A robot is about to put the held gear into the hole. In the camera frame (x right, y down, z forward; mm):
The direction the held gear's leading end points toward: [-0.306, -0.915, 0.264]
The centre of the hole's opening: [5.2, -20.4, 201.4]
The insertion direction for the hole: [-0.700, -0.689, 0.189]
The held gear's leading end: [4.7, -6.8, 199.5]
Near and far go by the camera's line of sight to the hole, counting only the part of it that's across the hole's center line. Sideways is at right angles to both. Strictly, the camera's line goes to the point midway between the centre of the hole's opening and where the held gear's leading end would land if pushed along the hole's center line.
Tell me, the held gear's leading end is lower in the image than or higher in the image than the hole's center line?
lower

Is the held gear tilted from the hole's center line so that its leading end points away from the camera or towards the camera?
away

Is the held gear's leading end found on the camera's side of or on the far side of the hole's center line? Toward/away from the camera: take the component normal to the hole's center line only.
camera's side

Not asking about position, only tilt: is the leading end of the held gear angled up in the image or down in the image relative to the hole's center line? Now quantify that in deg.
25° up
